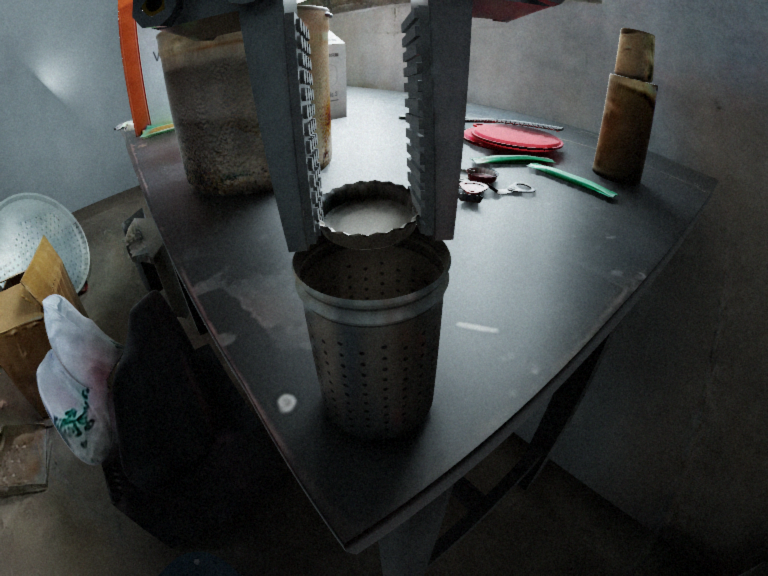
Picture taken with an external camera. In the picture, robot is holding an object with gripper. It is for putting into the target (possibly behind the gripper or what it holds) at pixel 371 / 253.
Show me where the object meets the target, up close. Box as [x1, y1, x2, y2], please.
[260, 140, 530, 410]
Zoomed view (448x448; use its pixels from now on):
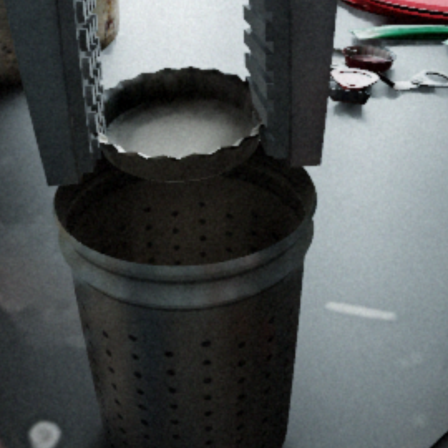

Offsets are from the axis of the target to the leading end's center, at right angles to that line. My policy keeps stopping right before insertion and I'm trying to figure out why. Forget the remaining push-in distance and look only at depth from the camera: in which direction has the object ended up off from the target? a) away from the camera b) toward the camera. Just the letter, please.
a

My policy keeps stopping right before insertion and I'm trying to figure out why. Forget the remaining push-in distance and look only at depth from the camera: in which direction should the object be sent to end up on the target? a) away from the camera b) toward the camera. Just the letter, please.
b

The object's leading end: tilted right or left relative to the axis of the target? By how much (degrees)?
Right, 0.6 degrees

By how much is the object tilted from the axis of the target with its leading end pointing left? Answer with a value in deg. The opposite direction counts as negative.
-0.6

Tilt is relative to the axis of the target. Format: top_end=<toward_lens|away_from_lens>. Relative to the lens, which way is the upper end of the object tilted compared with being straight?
top_end=toward_lens

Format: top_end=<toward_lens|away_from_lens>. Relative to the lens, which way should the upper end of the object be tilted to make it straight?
top_end=away_from_lens

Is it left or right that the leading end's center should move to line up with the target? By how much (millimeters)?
Right, 0.3 mm

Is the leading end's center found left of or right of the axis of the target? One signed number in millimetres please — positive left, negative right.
0.3
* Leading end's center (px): (180, 139)
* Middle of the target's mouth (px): (184, 188)
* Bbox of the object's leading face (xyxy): [101, 102, 259, 186]
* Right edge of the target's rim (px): (311, 183)
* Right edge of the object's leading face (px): (260, 135)
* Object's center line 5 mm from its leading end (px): (178, 112)
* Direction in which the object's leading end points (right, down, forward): [0.03, 0.75, 0.66]
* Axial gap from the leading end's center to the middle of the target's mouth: 1.3 mm
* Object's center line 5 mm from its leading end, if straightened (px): (178, 111)
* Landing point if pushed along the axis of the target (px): (180, 147)
